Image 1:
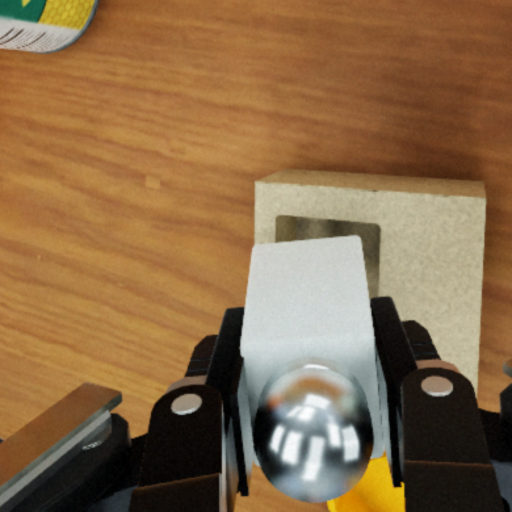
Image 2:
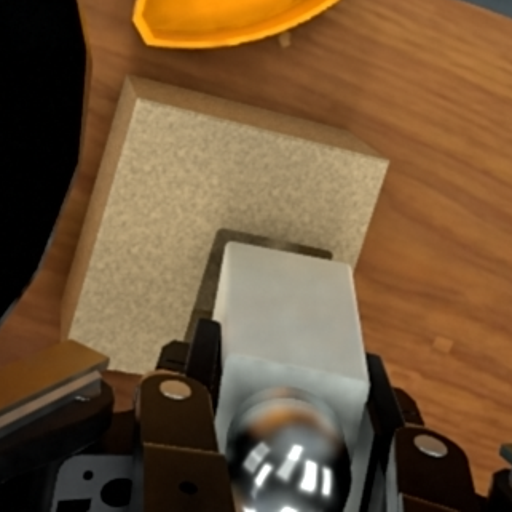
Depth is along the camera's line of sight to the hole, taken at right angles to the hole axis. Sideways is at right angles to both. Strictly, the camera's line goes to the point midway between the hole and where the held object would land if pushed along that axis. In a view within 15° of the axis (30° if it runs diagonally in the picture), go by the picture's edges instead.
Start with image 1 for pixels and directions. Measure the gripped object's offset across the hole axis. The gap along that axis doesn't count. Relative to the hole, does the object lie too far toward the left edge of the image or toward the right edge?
It lies too far toward the left edge.

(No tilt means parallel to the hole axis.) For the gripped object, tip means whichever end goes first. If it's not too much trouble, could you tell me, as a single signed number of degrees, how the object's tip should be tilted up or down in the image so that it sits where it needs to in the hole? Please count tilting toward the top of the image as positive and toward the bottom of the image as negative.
-2°

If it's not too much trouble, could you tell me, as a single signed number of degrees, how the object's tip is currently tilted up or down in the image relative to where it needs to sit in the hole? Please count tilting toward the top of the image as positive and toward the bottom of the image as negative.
+2°

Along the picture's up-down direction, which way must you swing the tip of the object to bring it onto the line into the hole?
Downward

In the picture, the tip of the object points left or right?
left

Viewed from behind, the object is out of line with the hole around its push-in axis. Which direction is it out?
Counterclockwise

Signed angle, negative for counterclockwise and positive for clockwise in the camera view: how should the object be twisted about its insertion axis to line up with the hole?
7°

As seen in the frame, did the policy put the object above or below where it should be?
Below
